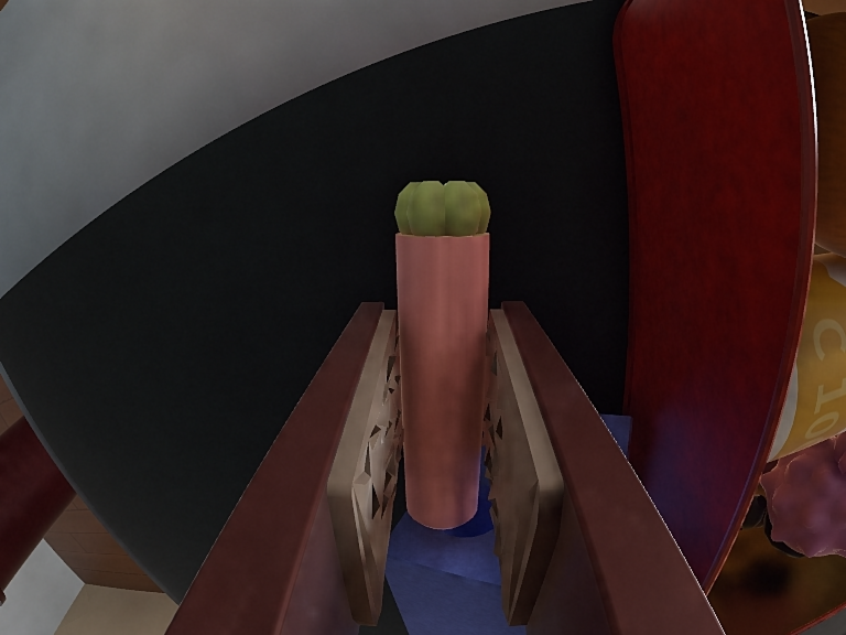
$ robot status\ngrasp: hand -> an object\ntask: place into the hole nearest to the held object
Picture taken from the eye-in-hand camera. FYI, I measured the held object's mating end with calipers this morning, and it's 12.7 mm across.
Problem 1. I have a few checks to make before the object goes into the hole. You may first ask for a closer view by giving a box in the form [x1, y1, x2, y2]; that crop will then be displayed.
[260, 195, 700, 635]
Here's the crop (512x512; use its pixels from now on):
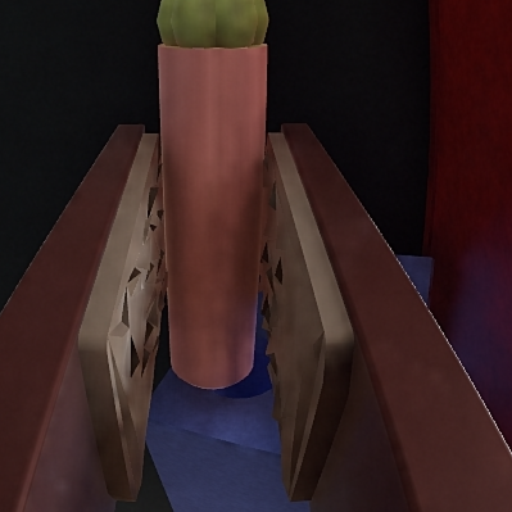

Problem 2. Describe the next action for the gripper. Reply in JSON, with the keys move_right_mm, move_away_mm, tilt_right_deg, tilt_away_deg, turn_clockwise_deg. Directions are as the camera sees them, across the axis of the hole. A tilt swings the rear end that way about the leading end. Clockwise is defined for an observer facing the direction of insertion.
{"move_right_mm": 4.8, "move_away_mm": 2.0, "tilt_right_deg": -8, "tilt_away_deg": -6, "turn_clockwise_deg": 0}
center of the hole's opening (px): (242, 365)
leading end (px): (212, 368)
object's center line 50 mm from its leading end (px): (212, 27)
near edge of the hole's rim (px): (249, 397)
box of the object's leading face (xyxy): [171, 343, 252, 395]
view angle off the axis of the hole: 43°
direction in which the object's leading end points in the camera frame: [0.01, 0.96, 0.26]
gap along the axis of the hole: 2.7 mm
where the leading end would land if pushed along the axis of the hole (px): (214, 379)
